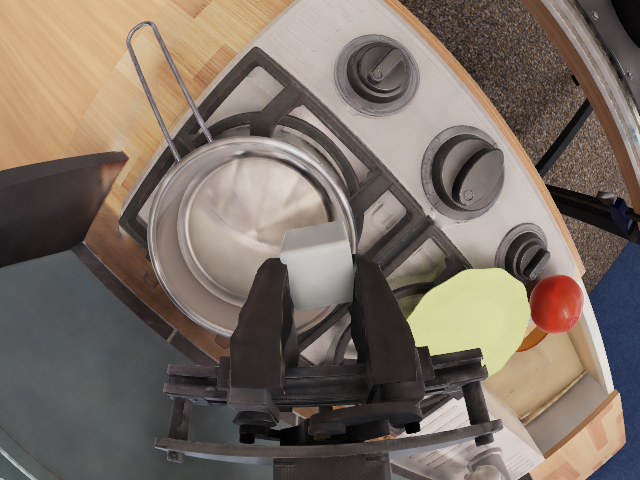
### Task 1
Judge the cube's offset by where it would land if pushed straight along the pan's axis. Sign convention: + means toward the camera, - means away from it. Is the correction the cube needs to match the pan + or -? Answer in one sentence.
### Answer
The correction is -.
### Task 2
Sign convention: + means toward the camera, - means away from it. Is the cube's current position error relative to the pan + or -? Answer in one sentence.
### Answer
The error is +.
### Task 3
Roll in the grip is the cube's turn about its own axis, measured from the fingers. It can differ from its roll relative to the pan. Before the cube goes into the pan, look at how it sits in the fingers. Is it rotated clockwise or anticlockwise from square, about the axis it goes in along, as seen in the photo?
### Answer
It's rotated anticlockwise from square.
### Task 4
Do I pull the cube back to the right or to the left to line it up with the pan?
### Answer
left
